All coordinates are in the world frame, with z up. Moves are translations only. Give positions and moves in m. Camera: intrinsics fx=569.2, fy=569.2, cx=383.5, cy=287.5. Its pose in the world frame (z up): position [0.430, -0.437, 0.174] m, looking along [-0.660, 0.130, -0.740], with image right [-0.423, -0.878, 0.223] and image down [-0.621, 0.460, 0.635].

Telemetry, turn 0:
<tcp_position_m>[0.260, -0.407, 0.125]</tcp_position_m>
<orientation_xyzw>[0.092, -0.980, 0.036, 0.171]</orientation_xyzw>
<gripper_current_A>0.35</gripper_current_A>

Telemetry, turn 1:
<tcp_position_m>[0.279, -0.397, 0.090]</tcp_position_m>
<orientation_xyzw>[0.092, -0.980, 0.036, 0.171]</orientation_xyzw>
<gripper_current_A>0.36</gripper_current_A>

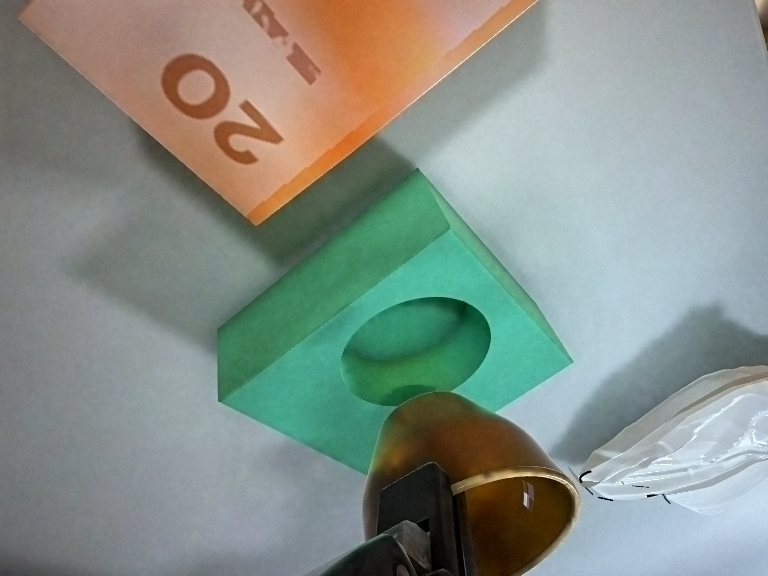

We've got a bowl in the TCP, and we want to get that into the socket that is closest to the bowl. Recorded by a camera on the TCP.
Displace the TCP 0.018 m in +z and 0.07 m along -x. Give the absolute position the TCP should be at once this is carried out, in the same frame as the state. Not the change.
[0.209, -0.397, 0.108]

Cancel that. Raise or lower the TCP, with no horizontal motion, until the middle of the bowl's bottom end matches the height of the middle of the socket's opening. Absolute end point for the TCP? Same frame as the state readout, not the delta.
[0.279, -0.397, 0.056]

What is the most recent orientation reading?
[0.092, -0.980, 0.036, 0.171]
